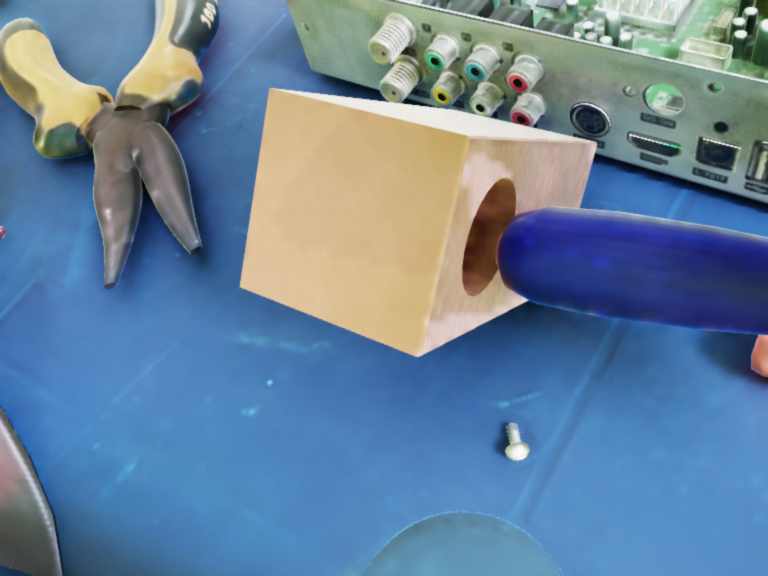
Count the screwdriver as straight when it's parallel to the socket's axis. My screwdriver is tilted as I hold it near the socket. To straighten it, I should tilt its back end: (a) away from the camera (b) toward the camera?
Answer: a
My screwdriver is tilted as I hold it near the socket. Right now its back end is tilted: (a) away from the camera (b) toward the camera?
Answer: b
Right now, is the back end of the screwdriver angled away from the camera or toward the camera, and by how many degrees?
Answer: Toward the camera, 4 degrees
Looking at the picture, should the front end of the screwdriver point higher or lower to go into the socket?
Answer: higher
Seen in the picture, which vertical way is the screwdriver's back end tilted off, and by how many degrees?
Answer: Up, 8°
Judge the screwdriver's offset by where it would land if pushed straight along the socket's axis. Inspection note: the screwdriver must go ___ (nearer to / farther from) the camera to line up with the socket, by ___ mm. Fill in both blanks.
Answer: Nearer to, 2 mm
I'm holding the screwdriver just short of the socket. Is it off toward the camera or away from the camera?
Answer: It's off away from the camera.
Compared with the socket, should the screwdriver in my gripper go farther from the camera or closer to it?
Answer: It should go closer to the camera.
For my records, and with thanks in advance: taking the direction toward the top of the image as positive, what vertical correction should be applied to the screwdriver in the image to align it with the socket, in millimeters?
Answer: +1 mm
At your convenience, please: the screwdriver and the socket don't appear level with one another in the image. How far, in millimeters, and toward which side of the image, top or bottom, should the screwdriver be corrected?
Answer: Toward the top, 1 mm
